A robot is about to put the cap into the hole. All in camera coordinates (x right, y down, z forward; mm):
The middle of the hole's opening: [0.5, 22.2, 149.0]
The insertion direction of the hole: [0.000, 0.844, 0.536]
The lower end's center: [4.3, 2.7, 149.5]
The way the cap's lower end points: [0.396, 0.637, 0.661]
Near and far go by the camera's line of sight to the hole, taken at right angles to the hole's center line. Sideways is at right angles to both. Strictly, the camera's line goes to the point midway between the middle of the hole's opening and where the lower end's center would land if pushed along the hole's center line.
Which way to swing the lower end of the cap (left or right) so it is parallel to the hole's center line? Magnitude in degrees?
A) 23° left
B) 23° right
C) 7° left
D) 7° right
A
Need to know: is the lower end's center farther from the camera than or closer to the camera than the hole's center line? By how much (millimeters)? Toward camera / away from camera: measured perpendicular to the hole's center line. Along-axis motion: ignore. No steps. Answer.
farther, 10.9 mm
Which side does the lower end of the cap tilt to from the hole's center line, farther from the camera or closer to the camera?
farther
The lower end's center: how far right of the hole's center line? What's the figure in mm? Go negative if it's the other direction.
3.6
